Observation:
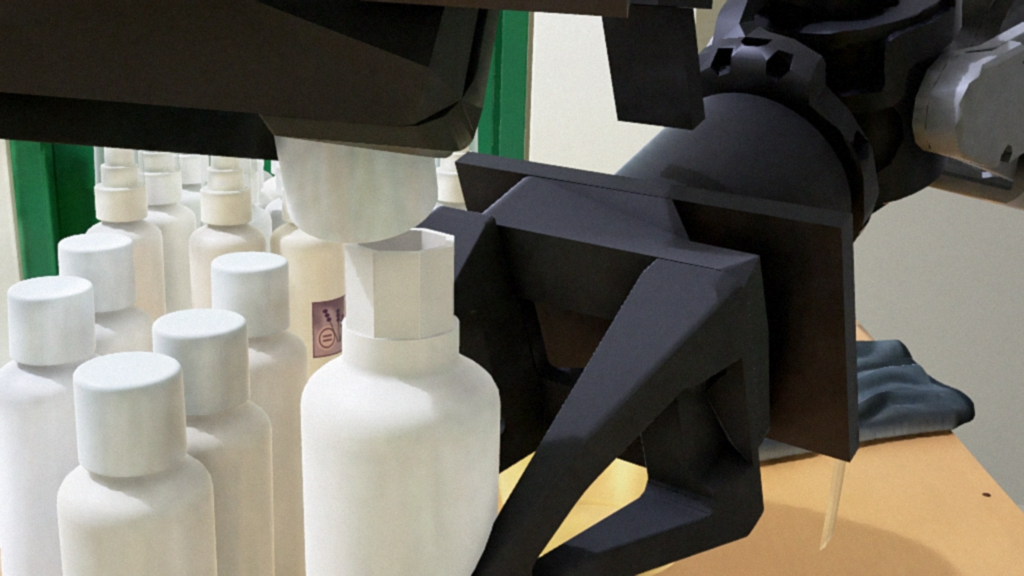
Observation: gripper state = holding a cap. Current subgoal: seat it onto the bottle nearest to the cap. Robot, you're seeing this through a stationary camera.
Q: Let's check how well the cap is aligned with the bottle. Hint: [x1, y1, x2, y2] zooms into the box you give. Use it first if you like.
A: [110, 0, 480, 370]
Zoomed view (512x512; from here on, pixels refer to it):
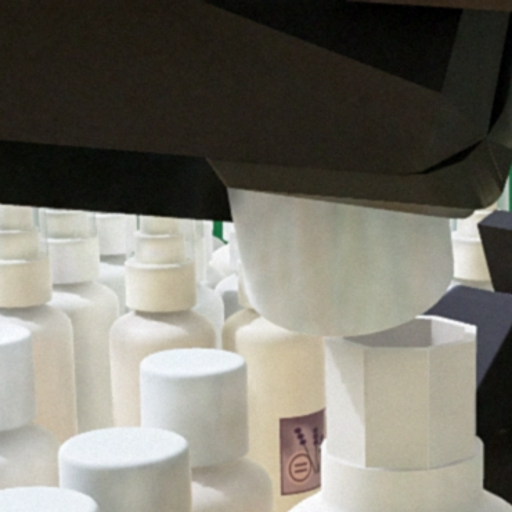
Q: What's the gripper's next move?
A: Tilt the cap's back end 6° right and 22° away from the camera, pivoting on its lower end. Shift the cap 6.4 mm right and 6.4 mm away from the camera. Then push it straight on.
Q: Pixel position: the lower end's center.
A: [351, 277]
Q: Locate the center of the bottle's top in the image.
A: [402, 331]
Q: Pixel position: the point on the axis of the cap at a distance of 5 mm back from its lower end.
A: [345, 242]
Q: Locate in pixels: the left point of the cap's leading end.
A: [246, 286]
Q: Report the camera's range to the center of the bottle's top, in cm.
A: 19.5 cm
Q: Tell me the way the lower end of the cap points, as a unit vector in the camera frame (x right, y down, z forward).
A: [0.04, 0.78, 0.62]
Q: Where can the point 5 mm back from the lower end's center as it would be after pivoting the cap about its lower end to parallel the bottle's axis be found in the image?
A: [350, 236]
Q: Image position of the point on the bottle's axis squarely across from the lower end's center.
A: [403, 267]
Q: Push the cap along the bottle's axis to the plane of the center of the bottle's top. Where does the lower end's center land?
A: [351, 343]
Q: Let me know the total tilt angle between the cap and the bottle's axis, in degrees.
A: 23°
